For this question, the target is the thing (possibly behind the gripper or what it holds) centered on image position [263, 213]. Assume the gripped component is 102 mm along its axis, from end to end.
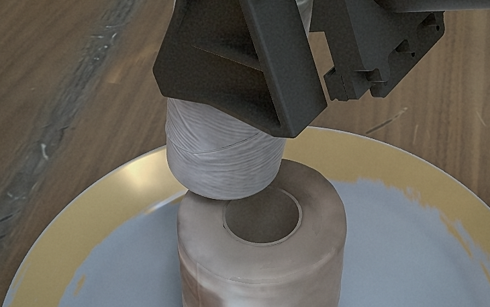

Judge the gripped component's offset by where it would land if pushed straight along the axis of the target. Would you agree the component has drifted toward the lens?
No
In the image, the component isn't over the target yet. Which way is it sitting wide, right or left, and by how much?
Left, 16.6 mm
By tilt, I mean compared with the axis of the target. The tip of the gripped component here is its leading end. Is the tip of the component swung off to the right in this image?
No.
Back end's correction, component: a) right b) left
b
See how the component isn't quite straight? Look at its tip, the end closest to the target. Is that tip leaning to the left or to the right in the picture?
Left
